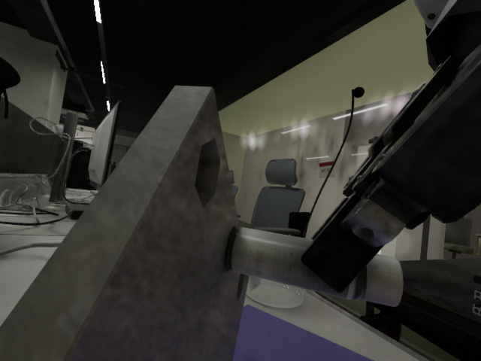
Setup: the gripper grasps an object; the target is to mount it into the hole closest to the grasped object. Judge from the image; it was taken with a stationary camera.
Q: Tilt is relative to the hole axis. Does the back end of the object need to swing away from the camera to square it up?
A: Yes
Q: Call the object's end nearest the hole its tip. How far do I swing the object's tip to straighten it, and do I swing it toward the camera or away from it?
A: 6°, toward the camera
